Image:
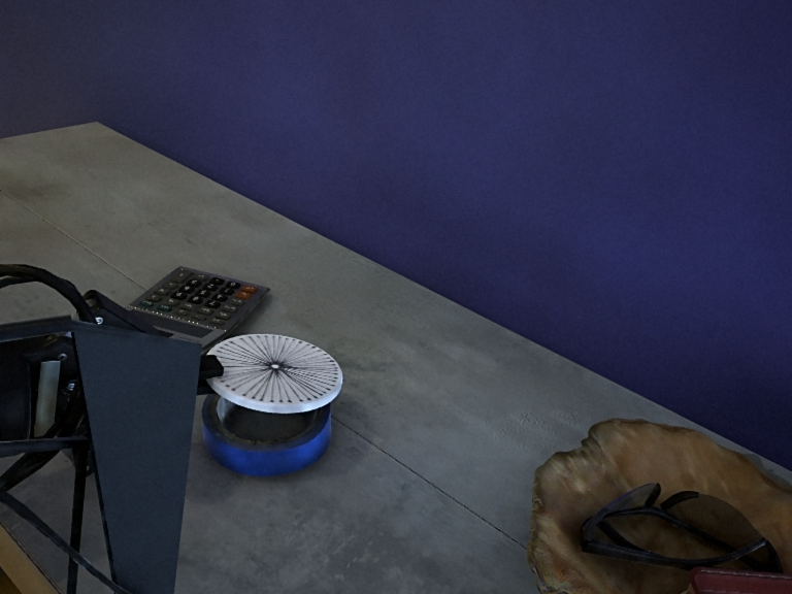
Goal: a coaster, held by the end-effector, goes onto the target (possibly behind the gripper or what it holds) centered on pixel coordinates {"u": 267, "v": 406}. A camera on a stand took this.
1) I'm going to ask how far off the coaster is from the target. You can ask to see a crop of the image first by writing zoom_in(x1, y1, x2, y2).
zoom_in(130, 290, 360, 520)
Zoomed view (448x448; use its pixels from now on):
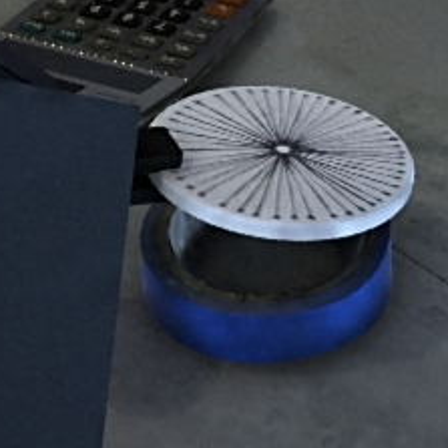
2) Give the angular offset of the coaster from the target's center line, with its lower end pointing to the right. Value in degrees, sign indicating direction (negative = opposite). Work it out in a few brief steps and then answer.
Lower end at (280, 166)
10 mm back along its center line: (284, 144)
If it were straight, that would be at (281, 145)
The difference has a component of 3.2 px to the right
At about 2.62 px/mm, that's 3.2 / 2.62 = 1.2 mm
Its upper end leans asin(1.2 / 10) = 7° that way, so its lower end points to the left
Answer: -7
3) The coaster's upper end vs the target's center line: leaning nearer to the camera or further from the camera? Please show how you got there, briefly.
If it were straight, the coaster would be seen about 51° from end-on
It's seen about 59° from end-on
Its upper end leans 59 - 51 = 8° further from the camera, so its lower end points nearer to the camera
Answer: Further
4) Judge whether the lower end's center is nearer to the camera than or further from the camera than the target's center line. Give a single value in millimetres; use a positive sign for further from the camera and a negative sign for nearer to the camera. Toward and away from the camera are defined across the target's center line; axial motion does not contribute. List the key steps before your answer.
Lower end at (280, 166), target at (268, 228)
Gap along the axis ≈ 18.6 mm
Pushed straight on, it lands at (280, 202)
Its miss has a component of 25.5 px further from the camera
Scale that way ≈ 1.69 px/mm
Offset = 25.5 / 1.69 = 15.1 mm
Answer: 15.1
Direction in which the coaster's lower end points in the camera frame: [-0.21, 0.90, 0.39]
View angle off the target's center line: 48°
